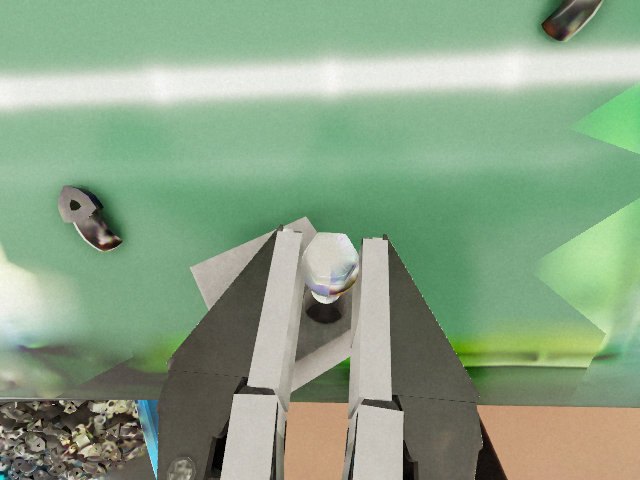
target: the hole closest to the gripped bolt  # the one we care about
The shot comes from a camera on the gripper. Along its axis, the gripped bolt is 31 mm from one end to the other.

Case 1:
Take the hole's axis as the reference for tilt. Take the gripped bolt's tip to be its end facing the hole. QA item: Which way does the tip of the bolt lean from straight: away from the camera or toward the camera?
The tip leans 10° away from the camera.
